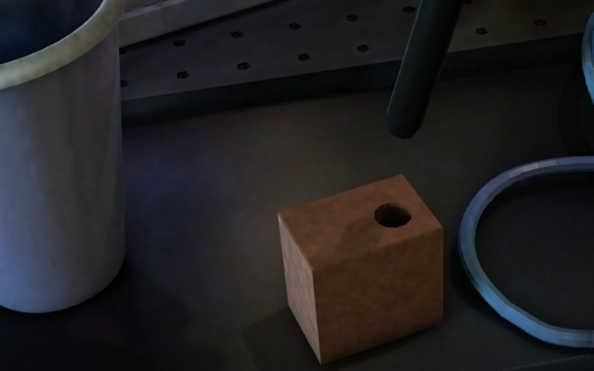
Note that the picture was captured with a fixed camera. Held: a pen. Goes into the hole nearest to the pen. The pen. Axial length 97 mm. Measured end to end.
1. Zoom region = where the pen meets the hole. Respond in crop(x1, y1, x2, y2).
crop(320, 0, 570, 250)
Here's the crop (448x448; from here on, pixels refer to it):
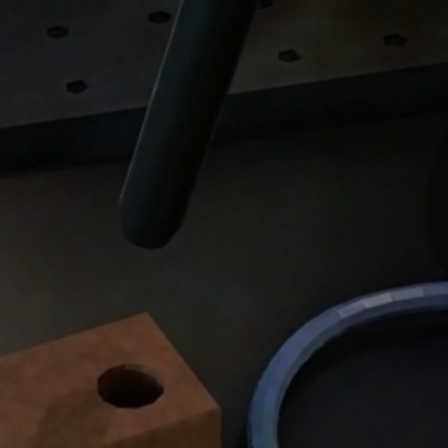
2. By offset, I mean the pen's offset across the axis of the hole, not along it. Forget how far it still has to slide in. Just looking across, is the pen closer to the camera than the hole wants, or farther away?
farther away
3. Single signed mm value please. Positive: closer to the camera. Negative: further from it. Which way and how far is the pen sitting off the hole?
-3.4
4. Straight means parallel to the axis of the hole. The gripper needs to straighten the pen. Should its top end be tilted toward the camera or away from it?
away
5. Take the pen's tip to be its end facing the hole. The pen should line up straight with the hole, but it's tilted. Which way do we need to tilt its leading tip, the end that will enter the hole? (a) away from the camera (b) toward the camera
b
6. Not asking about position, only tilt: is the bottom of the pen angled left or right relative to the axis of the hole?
Left
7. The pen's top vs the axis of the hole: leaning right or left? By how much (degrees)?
15° right
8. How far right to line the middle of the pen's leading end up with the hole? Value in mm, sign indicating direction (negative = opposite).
-3.2
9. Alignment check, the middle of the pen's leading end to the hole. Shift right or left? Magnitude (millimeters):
3.2 mm left
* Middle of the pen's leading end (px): (145, 230)
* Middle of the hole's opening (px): (130, 385)
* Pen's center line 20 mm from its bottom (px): (176, 135)
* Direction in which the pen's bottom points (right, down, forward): [-0.17, 0.69, 0.70]
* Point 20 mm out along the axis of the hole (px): (127, 293)
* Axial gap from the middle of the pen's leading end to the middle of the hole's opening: 30.2 mm
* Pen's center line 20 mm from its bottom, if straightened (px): (143, 126)
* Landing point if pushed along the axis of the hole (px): (148, 372)
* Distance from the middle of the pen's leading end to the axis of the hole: 4.7 mm
